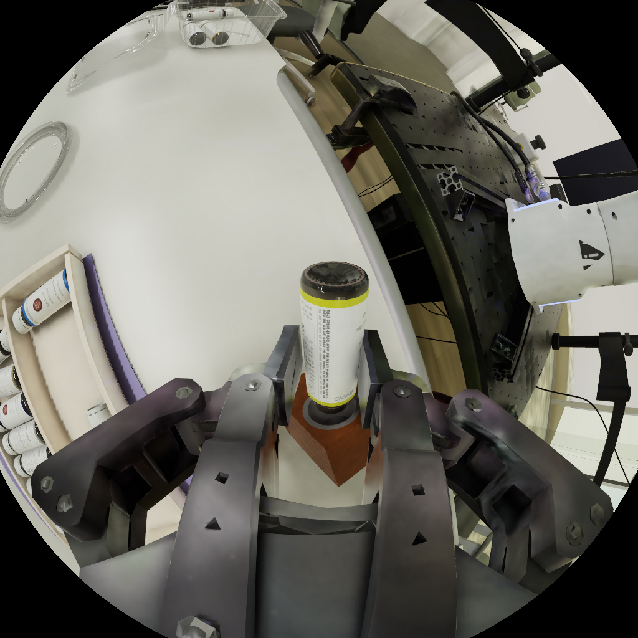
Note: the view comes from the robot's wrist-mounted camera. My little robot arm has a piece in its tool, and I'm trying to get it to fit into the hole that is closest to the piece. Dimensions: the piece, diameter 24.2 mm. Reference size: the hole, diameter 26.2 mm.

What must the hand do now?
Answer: Swing the piece's rear end 9° to the left and 10° further from the camera, pivoting on its leading end. Then push it straight in.
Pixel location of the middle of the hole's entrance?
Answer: (331, 406)
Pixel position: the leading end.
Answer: (330, 399)
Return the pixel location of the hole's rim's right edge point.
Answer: (355, 400)
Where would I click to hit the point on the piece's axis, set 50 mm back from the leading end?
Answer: (333, 320)
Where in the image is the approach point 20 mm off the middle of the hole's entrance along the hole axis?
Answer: (325, 378)
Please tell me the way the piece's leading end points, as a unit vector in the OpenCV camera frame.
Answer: [0.01, 0.82, 0.57]
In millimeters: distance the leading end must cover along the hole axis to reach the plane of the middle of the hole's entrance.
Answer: 5.4 mm
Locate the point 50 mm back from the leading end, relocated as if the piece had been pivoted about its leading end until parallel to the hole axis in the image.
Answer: (310, 313)
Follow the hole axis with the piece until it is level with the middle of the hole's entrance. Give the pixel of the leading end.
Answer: (332, 406)
